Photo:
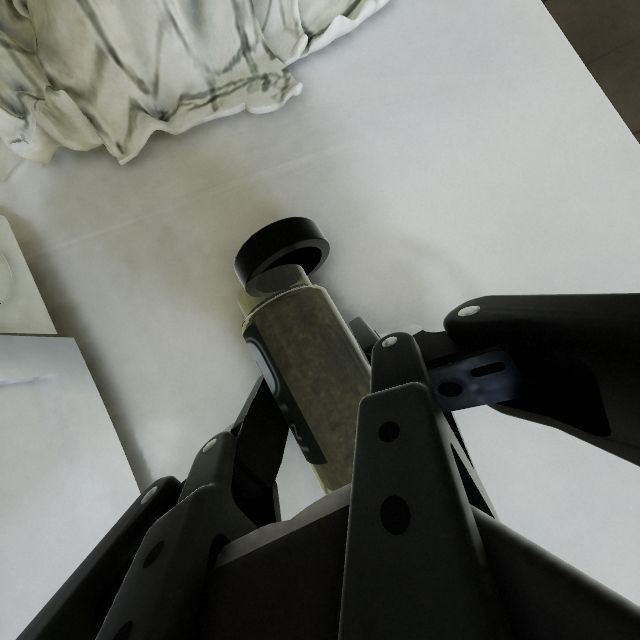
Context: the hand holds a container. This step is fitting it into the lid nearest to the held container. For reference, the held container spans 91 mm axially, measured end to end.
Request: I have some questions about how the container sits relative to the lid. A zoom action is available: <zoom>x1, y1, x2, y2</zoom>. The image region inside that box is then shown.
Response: <zoom>110, 150, 440, 480</zoom>
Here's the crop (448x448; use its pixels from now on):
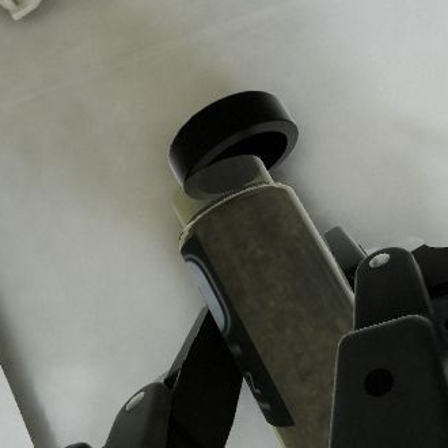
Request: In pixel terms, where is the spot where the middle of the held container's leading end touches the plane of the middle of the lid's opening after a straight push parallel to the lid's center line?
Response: (218, 183)
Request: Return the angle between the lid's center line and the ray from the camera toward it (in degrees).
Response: 67.1°
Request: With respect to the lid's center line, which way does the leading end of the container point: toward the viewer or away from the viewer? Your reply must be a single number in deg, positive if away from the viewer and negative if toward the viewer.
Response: -0.8
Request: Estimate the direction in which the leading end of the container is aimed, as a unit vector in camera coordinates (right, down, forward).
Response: [-0.49, -0.86, 0.12]
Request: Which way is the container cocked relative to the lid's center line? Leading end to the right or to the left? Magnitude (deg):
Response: Right, 1.2°
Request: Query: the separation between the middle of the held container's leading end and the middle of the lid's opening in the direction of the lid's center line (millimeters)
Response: 0.5 mm
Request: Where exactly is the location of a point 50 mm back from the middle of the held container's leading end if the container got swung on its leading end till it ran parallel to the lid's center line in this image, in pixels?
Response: (291, 309)
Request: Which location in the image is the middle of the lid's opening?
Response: (244, 165)
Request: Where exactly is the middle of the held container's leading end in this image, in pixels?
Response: (219, 184)
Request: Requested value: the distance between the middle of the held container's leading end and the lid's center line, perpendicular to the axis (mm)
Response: 11.5 mm
